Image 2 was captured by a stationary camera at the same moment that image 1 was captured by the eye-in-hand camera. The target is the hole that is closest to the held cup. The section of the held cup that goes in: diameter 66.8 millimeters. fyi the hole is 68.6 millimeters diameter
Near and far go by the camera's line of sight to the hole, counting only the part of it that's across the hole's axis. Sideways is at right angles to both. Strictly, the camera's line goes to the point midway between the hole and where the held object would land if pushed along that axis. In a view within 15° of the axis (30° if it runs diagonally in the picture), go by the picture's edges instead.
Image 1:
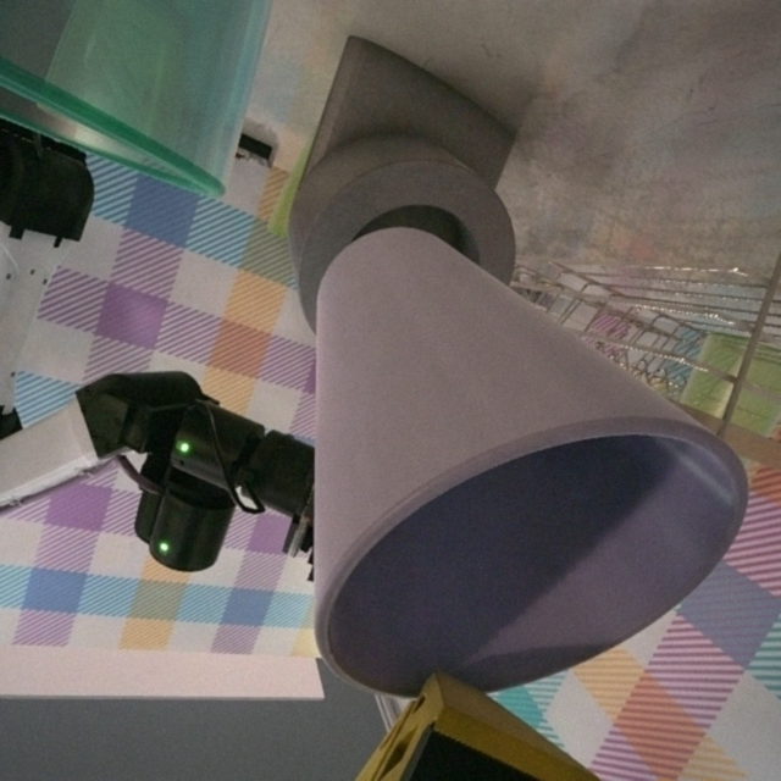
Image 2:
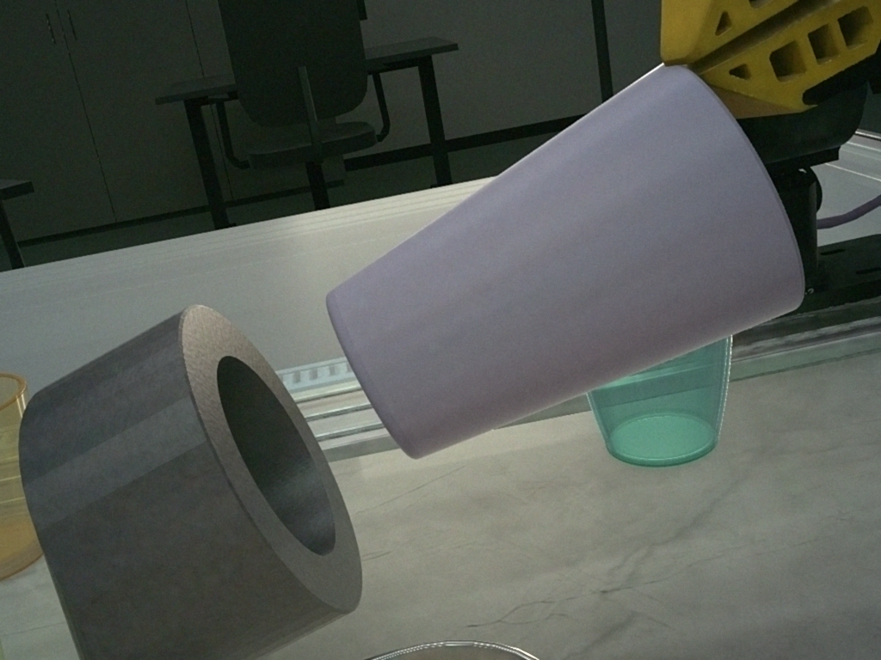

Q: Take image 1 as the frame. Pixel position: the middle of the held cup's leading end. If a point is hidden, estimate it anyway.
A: (393, 302)
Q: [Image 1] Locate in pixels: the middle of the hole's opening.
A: (410, 279)
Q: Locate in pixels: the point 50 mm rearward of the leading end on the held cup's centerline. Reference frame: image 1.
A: (427, 371)
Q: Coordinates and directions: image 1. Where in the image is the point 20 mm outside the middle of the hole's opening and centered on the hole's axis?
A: (423, 299)
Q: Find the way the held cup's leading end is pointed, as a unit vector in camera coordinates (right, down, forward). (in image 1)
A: [-0.22, -0.59, 0.78]
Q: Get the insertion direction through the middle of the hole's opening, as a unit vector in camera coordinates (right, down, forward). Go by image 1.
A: [-0.24, -0.61, 0.76]
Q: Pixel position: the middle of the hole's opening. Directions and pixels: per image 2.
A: (278, 453)
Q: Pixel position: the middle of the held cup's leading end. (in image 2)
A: (370, 377)
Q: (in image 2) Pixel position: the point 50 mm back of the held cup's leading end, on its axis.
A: (507, 304)
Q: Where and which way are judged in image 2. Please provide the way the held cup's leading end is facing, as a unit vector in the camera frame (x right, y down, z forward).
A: [-0.88, 0.47, 0.04]
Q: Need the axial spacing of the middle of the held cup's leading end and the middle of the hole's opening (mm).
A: 33.4 mm
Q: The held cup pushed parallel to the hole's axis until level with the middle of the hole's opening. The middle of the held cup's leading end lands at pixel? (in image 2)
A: (280, 425)
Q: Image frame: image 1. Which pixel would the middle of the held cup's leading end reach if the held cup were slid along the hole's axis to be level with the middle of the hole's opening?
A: (375, 267)
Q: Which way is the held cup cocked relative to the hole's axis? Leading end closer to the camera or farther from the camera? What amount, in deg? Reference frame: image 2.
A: closer, 2°
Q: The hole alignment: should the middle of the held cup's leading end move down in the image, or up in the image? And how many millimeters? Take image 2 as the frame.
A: down, 7.5 mm
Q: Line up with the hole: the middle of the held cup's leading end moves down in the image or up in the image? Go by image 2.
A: down
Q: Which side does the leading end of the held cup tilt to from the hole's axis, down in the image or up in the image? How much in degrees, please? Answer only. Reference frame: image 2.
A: 0°
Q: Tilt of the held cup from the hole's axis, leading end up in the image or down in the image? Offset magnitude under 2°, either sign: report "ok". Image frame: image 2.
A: ok
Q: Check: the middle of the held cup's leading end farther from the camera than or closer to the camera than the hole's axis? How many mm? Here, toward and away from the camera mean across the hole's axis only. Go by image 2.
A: farther, 17.0 mm
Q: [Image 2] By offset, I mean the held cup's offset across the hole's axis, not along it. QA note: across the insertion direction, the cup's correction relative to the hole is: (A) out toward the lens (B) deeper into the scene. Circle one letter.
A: A
